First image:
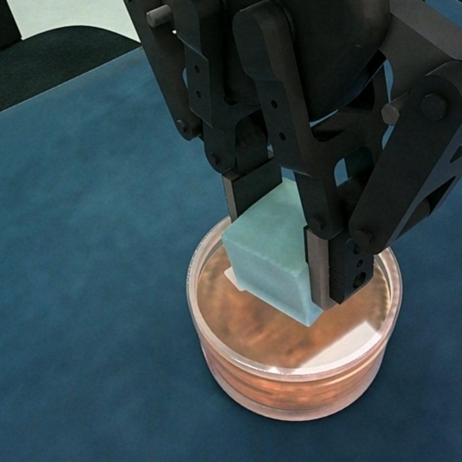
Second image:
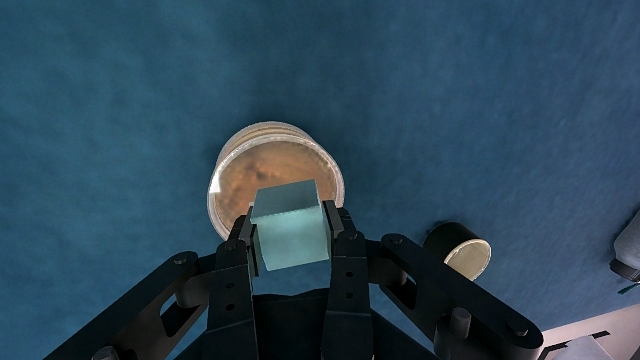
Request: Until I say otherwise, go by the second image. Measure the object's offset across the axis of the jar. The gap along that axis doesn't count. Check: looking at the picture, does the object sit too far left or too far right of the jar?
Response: Too far right
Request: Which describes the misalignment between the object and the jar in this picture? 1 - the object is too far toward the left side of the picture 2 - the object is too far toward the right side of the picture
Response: 2
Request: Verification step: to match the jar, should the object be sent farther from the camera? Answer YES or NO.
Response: NO
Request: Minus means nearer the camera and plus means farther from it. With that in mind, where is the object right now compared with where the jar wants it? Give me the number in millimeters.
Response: +2 mm
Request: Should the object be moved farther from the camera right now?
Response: No
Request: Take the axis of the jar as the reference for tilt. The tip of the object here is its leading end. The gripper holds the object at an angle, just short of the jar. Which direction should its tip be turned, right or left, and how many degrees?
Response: Left, 9.9 degrees
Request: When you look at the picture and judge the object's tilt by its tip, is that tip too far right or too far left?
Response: The tip is too far right.
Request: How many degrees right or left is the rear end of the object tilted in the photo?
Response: 9.9° left.
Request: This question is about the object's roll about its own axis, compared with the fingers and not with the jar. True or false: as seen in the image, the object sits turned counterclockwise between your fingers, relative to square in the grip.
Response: True
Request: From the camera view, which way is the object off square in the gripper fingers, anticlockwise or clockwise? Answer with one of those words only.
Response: anticlockwise
